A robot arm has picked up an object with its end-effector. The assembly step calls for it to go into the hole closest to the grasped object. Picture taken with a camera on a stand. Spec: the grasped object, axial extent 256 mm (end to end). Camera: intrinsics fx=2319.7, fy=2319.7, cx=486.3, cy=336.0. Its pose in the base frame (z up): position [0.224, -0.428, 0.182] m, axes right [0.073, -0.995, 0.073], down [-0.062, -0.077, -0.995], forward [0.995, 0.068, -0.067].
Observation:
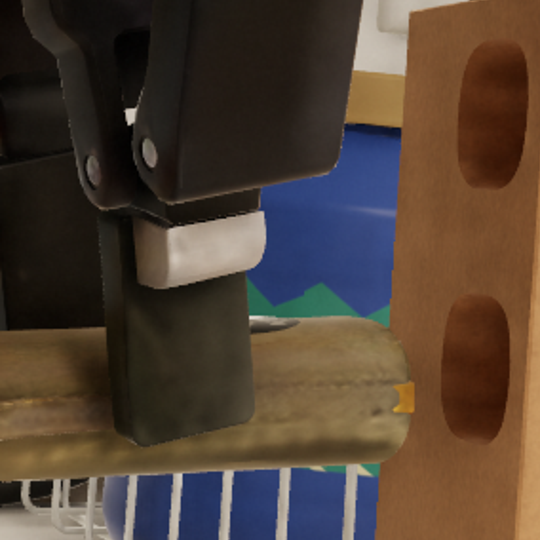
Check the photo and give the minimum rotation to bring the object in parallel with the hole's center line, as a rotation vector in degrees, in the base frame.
[2, 1, -15]
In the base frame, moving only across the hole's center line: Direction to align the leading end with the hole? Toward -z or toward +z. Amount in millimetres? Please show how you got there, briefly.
Move toward the bottom of the picture ≈ -4.5 mm, along [-0.08, -0.04, -1.00]
Move away from the viewer ≈ -3.6 mm, along [0.90, 0.42, -0.09]
z: -4.5 × -1.0 + -3.6 × -0.09 = 4.8 mm
=> +z, 4.8 mm
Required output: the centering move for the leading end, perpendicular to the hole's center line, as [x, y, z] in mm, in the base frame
[-2.8, -1.3, 4.9]
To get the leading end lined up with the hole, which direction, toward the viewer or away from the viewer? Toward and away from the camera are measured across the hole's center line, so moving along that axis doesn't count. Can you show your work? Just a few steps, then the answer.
Leading end at [362, 389], hole at [474, 368]
Gap along the axis ≈ 19.8 mm
Pushed straight in, it lands at [466, 392]
Its miss has a component of 6.9 px away from the viewer
Scale that way ≈ 1.94 px/mm
Offset = 6.9 / 1.94 = 3.6 mm
=> Toward
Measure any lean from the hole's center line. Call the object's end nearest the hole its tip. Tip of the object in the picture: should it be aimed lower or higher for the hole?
lower
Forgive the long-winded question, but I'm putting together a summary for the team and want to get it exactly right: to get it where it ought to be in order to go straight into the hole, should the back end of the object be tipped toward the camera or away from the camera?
Away
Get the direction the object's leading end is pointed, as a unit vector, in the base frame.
[0.64, -0.76, 0.05]
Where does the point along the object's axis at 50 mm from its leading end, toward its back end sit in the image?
[108, 400]
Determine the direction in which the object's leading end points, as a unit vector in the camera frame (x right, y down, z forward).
[0.81, -0.03, 0.59]
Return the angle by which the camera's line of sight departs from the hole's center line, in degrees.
69°
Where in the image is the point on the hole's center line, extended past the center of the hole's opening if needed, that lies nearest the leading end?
[369, 363]
